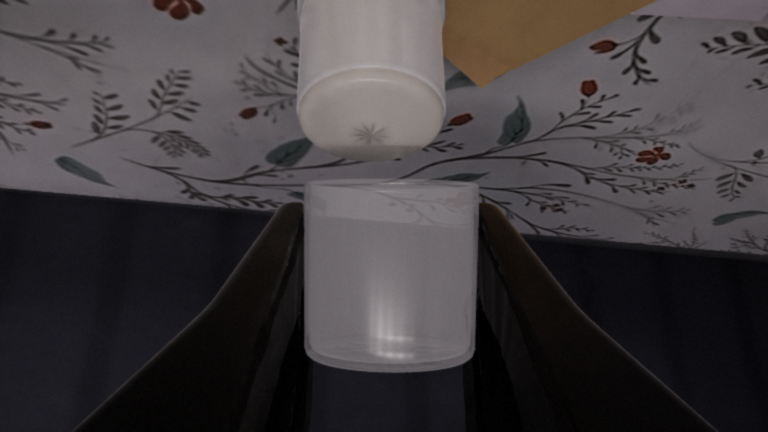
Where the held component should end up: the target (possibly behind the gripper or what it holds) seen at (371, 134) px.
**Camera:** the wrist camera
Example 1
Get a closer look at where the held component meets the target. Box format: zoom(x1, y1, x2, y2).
zoom(160, 60, 510, 410)
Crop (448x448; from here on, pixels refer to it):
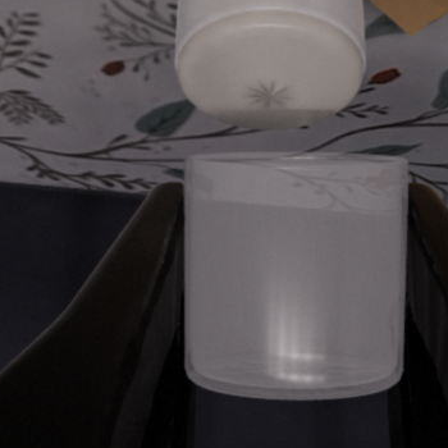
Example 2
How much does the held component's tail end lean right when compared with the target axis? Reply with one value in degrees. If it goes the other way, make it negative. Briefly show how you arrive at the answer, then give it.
Leading end at (296, 159)
20 mm back along its center line: (294, 331)
If it were straight, that would be at (299, 323)
The difference has a component of 4.0 px left
At about 9.01 px/mm, that's 4.0 / 9.01 = 0.4 mm
Its tail end leans asin(0.4 / 20) = 1° that way, so its leading end points right
=> -1
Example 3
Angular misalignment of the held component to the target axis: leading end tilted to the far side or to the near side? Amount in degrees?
Near side, 26°
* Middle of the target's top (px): (270, 95)
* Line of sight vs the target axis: 56°
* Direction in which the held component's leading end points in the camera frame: [0.01, -1.00, 0.01]
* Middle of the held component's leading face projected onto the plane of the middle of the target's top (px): (295, 97)
